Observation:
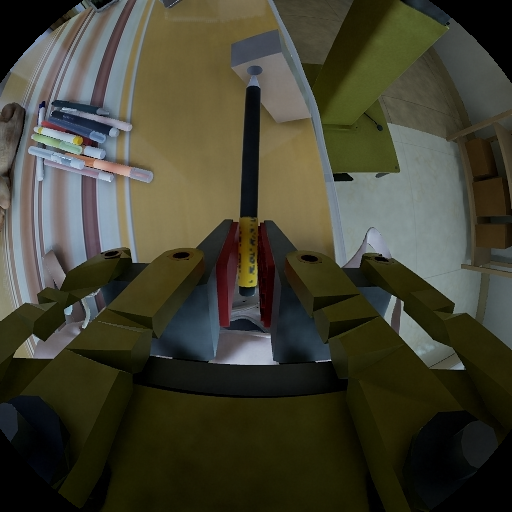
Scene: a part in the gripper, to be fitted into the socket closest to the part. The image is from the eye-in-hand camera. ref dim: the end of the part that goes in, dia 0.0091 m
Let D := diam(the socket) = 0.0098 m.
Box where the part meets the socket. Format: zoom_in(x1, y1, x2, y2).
zoom_in(200, 30, 300, 130)
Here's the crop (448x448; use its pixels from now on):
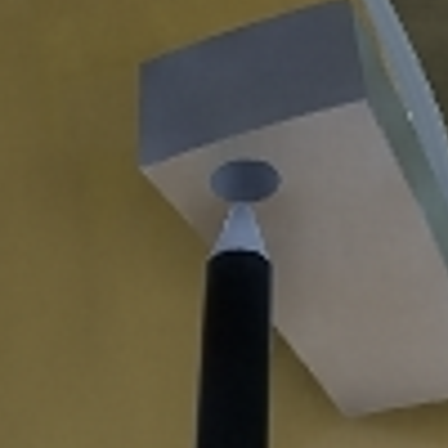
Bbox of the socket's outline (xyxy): [209, 159, 280, 203]
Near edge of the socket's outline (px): (243, 158)
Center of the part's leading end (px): (242, 202)
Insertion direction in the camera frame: [-0.04, -0.99, -0.09]
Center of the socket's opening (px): (245, 181)
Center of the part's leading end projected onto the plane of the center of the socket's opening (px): (241, 195)
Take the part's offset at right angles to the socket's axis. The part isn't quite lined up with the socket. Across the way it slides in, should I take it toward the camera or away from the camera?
toward
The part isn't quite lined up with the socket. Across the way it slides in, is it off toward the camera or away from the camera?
away
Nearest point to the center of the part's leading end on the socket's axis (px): (245, 188)
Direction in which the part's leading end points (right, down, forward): [0.03, -1.00, -0.09]
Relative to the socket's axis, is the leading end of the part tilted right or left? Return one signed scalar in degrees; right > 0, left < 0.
4
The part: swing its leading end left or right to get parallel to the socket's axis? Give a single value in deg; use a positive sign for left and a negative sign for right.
4
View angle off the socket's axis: 45°
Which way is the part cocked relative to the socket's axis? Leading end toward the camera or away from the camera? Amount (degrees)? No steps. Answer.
0°
